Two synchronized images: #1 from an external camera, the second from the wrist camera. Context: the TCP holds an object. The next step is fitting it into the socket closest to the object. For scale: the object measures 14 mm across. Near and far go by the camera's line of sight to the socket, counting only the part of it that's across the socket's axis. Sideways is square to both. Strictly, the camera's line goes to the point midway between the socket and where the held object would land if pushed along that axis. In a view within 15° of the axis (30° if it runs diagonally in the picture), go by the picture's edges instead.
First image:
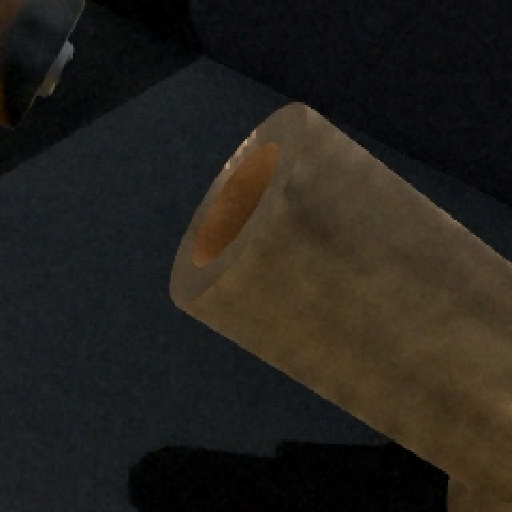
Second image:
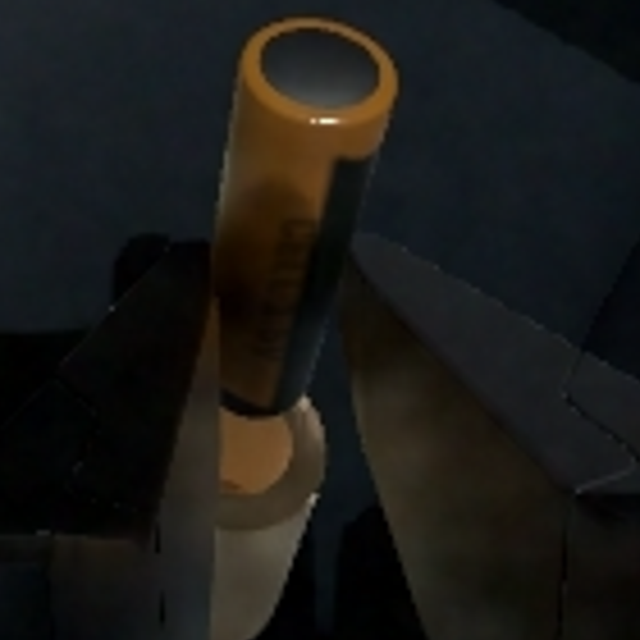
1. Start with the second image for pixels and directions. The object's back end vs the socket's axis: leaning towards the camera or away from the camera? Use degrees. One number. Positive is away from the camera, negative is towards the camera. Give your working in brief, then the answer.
If it were straight, the object would be seen about 29° from end-on
It's seen about 32° from end-on
Its back end leans 32 - 29 = 3° away from the camera, so its leading end points towards the camera
Final answer: 3

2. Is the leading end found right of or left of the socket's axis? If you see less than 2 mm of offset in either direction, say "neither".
neither

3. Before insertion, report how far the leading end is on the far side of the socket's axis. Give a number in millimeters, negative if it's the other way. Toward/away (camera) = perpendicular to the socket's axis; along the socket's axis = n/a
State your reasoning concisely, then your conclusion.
The second image: leading end at x=251, y=372, socket at x=237, y=439
The first image: leading end at x=61, y=74, socket at x=233, y=204
Let g be the gap along the axis, d the offset away from the second image's camera, and s the offset to the right in the second image
s ≈ 0.0 mm
In the second image it looks 7.9 mm out along the axis: 0.44 g + 0.9 d = 7.9
In the first image it looks 20.4 mm out along the axis: 0.96 g + 0.24 d + 0.13 s = 20.4
Solving: g = 21.7 mm, d = -1.8 mm
Final answer: -1.8

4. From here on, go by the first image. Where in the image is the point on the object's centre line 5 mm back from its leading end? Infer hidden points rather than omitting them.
x=14, y=42

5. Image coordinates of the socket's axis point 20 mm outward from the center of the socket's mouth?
x=71, y=91

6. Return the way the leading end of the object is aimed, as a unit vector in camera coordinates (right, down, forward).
[0.82, 0.44, 0.36]

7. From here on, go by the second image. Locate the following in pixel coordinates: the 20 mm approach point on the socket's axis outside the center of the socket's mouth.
x=252, y=366

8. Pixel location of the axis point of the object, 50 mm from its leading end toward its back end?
x=318, y=69

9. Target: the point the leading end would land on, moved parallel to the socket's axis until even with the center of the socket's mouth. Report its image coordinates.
x=234, y=451

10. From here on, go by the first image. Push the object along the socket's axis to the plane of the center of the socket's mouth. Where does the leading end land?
x=241, y=199

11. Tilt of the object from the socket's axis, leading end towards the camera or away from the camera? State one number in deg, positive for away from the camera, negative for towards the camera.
-2
